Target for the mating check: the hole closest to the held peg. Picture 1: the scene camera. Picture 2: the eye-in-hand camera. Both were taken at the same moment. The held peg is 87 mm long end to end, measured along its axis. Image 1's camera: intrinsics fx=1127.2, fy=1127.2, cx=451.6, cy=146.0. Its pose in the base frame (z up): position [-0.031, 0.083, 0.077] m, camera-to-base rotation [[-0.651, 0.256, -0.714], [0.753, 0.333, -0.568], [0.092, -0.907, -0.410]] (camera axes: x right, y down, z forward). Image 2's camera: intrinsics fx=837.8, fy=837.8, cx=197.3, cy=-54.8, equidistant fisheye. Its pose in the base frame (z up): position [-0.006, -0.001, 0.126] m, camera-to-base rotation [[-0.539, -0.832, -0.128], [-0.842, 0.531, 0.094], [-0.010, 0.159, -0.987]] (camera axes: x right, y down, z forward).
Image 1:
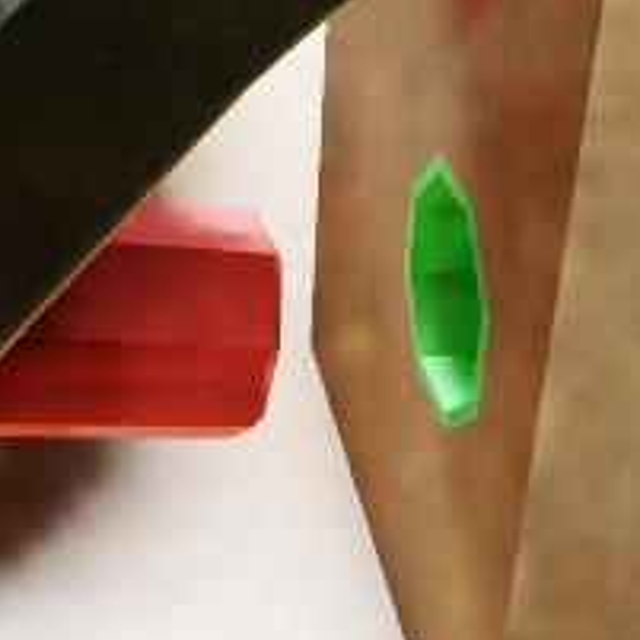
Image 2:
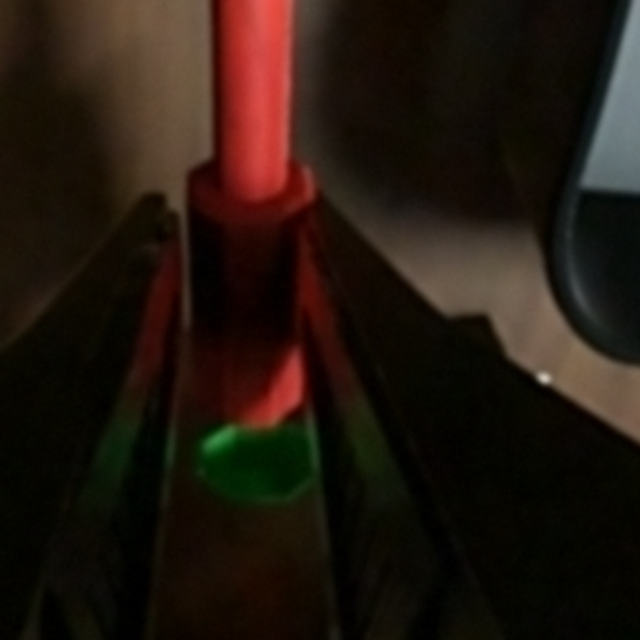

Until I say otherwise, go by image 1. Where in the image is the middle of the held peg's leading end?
(257, 324)

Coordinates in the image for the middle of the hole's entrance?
(441, 292)

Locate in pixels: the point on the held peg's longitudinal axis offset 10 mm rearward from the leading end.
(99, 316)

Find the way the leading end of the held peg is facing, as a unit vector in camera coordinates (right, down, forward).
[0.92, 0.11, 0.38]

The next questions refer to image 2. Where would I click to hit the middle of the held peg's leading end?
(245, 390)

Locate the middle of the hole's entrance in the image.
(258, 457)

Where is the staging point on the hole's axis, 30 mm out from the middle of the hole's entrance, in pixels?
(264, 290)

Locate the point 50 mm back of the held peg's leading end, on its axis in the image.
(249, 68)

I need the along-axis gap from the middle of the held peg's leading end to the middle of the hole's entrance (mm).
13.3 mm

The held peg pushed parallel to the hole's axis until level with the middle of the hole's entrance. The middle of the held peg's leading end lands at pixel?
(243, 458)

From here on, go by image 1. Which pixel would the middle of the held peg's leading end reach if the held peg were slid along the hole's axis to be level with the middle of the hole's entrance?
(450, 307)

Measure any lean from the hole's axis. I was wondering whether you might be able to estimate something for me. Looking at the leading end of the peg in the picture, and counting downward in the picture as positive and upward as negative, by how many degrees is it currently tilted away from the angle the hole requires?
+8°

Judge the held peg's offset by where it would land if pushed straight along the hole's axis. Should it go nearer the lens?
No

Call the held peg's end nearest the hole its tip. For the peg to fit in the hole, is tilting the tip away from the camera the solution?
No

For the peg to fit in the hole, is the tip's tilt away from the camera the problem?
Yes

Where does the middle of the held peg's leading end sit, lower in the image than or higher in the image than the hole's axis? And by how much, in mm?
Lower, 1.1 mm

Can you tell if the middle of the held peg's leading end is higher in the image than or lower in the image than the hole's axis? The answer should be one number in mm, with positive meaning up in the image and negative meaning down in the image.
-1.1
